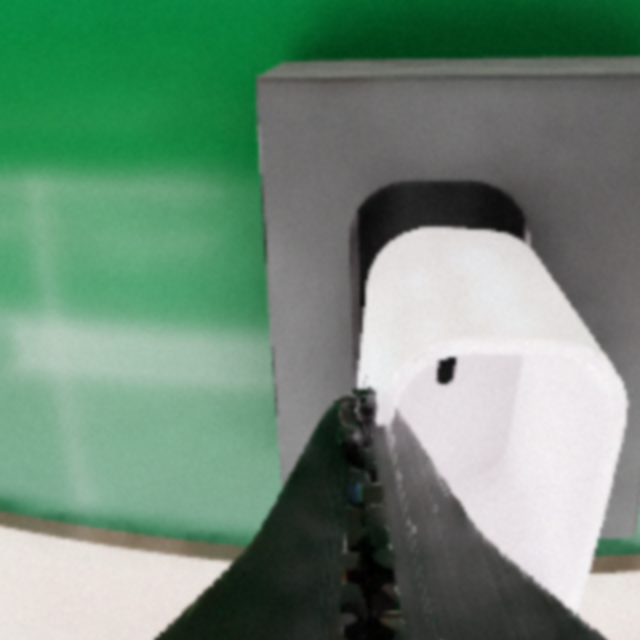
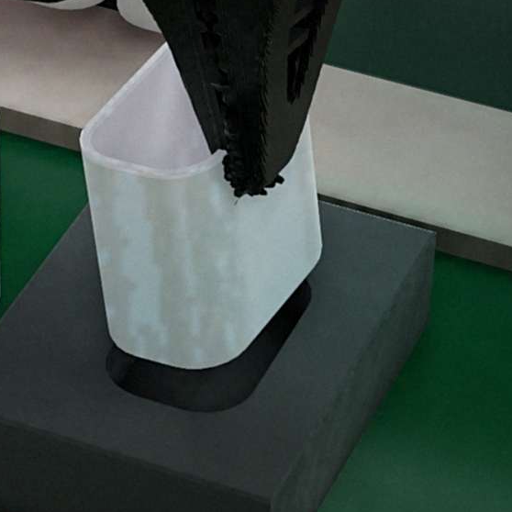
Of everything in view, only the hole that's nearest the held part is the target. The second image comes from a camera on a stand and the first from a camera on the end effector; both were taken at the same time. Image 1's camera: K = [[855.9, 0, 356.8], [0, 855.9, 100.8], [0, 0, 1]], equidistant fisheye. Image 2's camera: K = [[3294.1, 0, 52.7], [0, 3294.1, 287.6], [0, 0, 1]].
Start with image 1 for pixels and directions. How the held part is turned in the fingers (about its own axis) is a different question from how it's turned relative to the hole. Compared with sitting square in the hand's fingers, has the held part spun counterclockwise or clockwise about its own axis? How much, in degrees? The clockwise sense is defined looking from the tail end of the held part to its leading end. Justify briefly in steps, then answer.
Across its leading end, its midline runs from [359, 359] to [530, 367]
Square in the fingers, that would run from [359, 368] to [531, 358]
So it's rolled about 7° clockwise
Answer: 7° clockwise
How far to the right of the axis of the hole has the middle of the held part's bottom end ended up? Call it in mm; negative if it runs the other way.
1.5
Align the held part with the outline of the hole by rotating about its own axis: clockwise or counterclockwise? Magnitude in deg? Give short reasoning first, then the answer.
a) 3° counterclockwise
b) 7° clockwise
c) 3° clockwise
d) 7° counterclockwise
Across its leading end, its midline runs from [359, 359] to [530, 367]
Matched to the hole, that would run from [359, 368] to [531, 358]
So it's rolled about 7° clockwise
Answer: d
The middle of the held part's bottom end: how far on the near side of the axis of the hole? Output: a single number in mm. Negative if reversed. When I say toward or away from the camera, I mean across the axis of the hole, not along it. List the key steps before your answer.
Image 1: leading end at [446, 364], hole at [439, 321]
Image 2: leading end at [216, 291], hole at [209, 327]
Let g be the gap along the axis, d the offset away from image 1's camera, and s the offset to the right in image 1
s ≈ 1.5 mm
In image 1 it looks 6.6 mm out along the axis: 0.4 g + 0.91 d - 0.01 s = 6.6
In image 2 it looks 6.4 mm out along the axis: 0.77 g + 0.58 d + 0.26 s = 6.4
Solving: g = 3.5 mm, d = 5.7 mm
Answer: -5.7
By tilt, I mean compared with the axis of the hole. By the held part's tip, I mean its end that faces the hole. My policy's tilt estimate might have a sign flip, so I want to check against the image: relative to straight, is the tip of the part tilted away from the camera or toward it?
The tip is tilted away from the camera.
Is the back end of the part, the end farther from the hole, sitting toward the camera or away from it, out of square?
Toward the camera
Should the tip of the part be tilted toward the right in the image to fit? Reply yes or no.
yes
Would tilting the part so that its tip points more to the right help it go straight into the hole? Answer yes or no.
yes
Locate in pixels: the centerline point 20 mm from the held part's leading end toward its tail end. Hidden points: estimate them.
[462, 427]
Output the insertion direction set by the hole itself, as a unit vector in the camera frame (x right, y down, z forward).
[0.12, -0.16, 0.98]
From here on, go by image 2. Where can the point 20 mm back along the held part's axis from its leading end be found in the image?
[205, 201]
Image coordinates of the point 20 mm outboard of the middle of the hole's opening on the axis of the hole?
[213, 239]
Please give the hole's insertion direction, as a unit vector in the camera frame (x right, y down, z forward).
[0.00, 0.78, 0.63]
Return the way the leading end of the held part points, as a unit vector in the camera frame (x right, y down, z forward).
[0.13, 0.80, 0.59]
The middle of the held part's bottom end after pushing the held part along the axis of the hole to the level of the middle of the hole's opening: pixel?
[216, 307]
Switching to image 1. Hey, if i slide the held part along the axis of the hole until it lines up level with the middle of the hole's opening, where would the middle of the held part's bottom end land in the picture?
[446, 354]
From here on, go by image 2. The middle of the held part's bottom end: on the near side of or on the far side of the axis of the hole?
far side
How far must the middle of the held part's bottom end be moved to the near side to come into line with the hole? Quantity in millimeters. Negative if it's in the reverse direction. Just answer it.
5.8
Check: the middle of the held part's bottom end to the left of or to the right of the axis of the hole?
right
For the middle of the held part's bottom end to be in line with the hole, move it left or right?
left
